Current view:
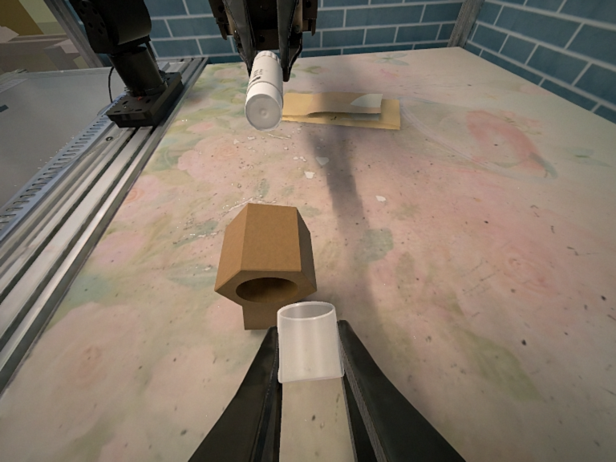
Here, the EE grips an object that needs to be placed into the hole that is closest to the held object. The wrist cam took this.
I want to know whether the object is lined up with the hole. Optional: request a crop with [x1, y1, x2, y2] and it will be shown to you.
[180, 210, 420, 450]
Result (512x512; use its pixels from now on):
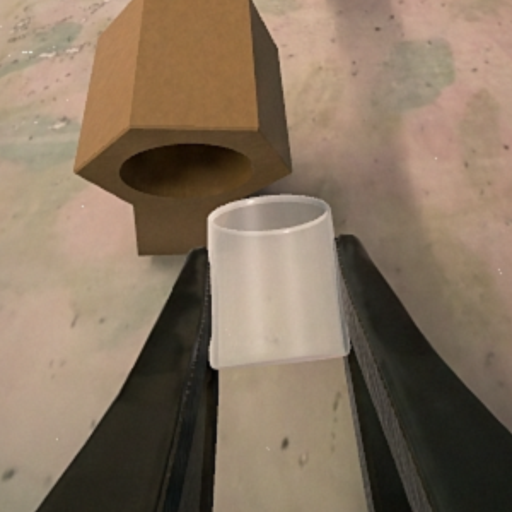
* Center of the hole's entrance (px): (188, 173)
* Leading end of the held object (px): (269, 215)
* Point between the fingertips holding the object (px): (273, 261)
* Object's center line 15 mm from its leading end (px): (275, 296)
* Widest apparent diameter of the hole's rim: 135 px
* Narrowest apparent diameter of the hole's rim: 54 px
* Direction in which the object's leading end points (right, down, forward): [-0.08, -0.81, 0.59]
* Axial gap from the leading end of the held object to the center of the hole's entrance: 13 mm
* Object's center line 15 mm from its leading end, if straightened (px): (276, 295)
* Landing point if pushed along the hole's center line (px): (264, 156)
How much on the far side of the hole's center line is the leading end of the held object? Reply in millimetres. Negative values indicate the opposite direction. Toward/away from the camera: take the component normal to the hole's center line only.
-7
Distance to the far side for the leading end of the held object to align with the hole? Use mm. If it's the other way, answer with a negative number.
7
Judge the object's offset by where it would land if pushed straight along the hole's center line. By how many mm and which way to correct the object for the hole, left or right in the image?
18 mm left
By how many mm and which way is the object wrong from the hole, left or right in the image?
18 mm right
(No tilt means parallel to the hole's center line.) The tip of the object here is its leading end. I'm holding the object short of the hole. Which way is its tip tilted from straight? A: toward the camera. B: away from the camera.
A
